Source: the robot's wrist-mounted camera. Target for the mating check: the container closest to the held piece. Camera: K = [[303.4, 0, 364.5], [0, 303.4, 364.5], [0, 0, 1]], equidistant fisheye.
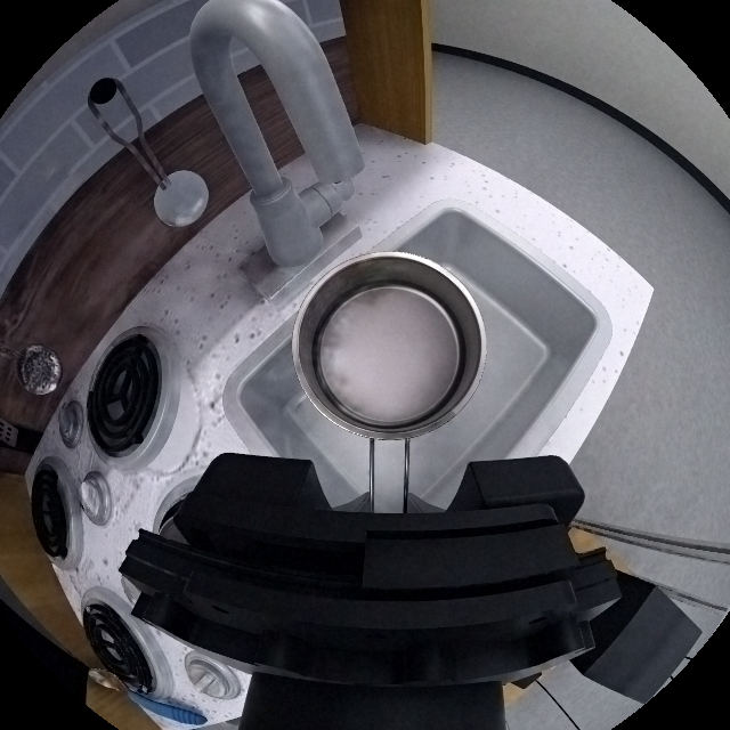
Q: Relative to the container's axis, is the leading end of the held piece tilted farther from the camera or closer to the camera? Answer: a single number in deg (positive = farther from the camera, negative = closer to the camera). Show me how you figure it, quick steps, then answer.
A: If it were straight, the held piece would be seen about 21° from end-on
It's seen about 14° from end-on
Its back end leans 21 - 14 = 7° closer to the camera, so its leading end points farther from the camera
Final answer: 7

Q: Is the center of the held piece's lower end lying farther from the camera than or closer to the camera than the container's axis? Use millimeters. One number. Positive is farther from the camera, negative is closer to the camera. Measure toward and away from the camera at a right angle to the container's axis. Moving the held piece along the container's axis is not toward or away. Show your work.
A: Leading end at (389, 351), container at (433, 353)
Gap along the axis ≈ 19.0 mm
Pushed straight in, it lands at (390, 362)
Its miss has a component of 11.7 px closer to the camera
Scale that way ≈ 1.48 px/mm
Offset = 11.7 / 1.48 = 7.9 mm
Final answer: -7.9
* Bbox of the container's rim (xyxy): [230, 204, 603, 575]
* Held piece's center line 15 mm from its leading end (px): (389, 345)
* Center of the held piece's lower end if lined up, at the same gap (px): (436, 341)
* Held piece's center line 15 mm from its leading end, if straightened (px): (387, 341)
